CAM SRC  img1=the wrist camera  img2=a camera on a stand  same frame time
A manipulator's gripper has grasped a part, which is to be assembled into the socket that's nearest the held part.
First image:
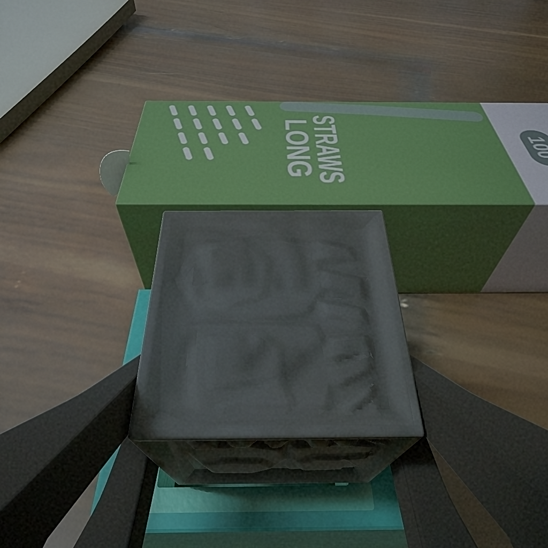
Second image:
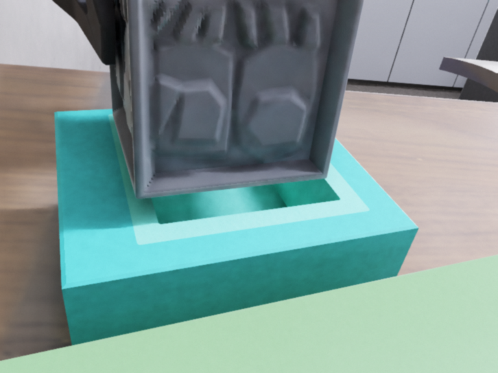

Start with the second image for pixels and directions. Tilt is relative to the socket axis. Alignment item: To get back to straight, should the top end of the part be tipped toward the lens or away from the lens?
The top end should be tipped 5° toward the lens.

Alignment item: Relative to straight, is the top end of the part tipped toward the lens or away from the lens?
The top end is tipped 5° away from the lens.

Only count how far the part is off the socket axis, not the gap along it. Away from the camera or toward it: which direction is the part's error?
Toward the camera.

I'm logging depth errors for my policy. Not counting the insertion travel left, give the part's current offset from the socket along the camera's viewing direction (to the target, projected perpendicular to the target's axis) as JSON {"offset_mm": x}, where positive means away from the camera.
{"offset_mm": -1.5}

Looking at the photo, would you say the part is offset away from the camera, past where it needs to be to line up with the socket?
No

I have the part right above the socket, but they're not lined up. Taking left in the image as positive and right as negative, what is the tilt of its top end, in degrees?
2°

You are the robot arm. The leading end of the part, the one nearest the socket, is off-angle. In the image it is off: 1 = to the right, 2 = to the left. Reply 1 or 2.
1

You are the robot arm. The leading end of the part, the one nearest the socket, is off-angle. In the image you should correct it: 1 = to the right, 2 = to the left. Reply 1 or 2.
2

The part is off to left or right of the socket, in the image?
Left

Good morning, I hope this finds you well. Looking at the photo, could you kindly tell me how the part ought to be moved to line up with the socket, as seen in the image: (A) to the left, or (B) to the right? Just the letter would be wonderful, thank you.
B
